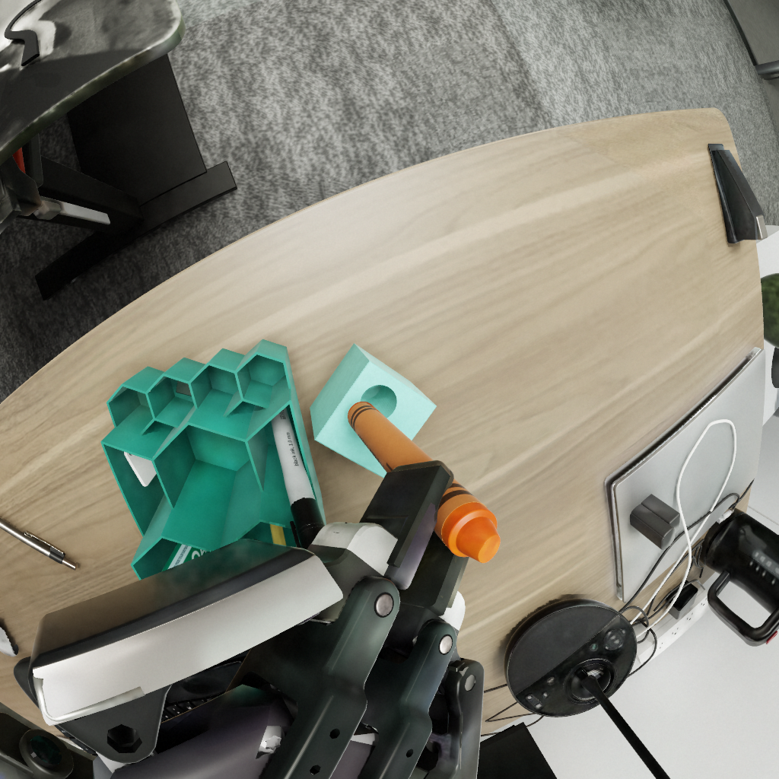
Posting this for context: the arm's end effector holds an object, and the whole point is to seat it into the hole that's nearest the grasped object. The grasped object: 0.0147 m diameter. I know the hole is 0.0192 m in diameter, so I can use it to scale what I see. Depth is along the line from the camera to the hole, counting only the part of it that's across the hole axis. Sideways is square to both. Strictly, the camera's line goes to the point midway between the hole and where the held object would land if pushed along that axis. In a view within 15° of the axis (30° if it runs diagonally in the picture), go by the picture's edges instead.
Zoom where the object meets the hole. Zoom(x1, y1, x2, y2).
zoom(310, 350, 460, 500)
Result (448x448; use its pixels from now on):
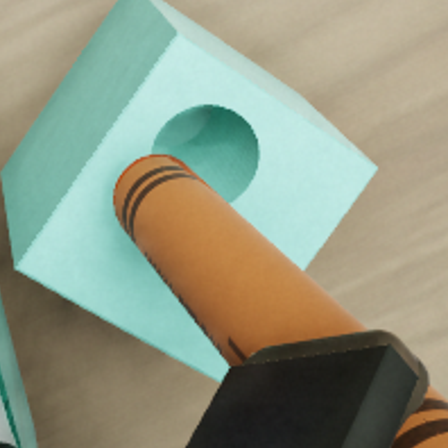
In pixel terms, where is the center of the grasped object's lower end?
(154,195)
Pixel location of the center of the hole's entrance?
(205,158)
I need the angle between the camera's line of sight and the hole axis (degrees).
22 degrees
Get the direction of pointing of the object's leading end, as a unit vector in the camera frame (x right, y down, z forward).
[-0.32, -0.22, 0.92]
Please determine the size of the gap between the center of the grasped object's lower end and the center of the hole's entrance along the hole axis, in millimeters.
7.6 mm
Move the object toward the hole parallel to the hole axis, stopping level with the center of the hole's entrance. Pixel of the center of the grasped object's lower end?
(147,180)
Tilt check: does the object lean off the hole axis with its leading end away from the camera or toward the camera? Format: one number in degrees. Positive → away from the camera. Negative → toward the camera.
0
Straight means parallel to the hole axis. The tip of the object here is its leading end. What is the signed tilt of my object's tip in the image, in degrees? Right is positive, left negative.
-6°
